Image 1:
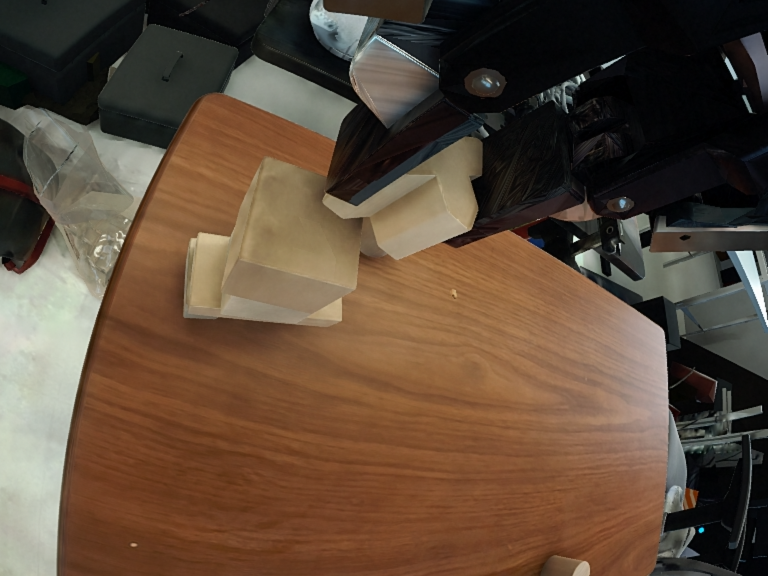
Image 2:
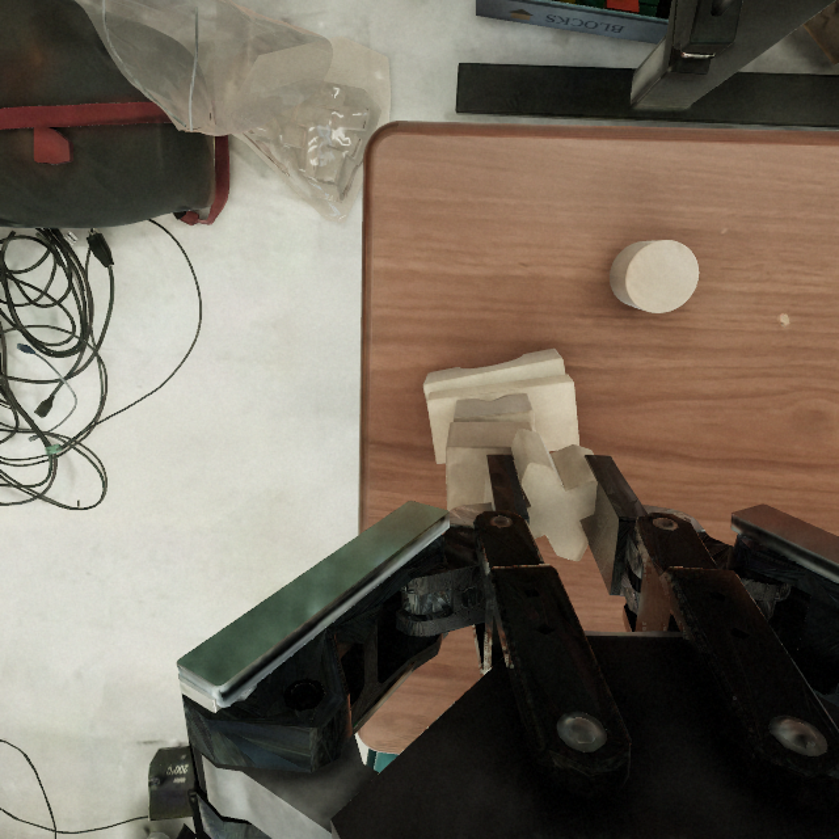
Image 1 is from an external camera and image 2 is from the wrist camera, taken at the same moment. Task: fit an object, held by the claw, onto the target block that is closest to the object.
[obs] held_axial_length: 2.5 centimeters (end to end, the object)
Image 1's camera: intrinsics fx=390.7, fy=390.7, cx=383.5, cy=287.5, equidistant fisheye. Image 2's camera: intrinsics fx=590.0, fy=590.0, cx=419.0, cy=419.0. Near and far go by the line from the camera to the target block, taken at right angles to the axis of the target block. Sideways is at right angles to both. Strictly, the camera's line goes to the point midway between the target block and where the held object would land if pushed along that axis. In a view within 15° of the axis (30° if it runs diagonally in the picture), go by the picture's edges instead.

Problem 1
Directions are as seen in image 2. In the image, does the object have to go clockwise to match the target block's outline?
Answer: No.
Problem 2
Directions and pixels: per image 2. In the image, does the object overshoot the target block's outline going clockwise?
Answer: Yes.
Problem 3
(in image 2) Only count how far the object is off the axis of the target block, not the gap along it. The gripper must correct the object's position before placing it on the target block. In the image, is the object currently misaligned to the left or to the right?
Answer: To the right
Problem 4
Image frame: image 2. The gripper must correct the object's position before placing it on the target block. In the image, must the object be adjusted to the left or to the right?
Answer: To the left
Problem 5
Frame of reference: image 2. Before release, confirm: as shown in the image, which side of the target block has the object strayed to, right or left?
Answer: Right
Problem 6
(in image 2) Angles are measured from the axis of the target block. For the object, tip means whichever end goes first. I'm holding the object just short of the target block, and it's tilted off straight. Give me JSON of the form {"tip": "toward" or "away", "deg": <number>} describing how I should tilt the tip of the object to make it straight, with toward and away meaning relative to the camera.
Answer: {"tip": "away", "deg": 5}
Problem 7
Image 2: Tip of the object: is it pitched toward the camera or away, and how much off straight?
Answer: Toward, 5°
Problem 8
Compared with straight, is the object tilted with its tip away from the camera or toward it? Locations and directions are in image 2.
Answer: It's tilted with its tip toward the camera.
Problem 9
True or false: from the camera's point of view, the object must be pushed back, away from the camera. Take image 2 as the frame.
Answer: True
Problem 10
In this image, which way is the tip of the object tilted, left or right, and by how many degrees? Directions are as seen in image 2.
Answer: Left, 2 degrees
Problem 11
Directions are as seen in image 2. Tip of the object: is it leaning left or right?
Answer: Left.
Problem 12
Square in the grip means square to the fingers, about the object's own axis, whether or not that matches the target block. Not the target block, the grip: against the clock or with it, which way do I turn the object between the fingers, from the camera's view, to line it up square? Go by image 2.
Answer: against
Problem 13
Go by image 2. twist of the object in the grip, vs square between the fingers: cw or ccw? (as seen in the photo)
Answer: cw
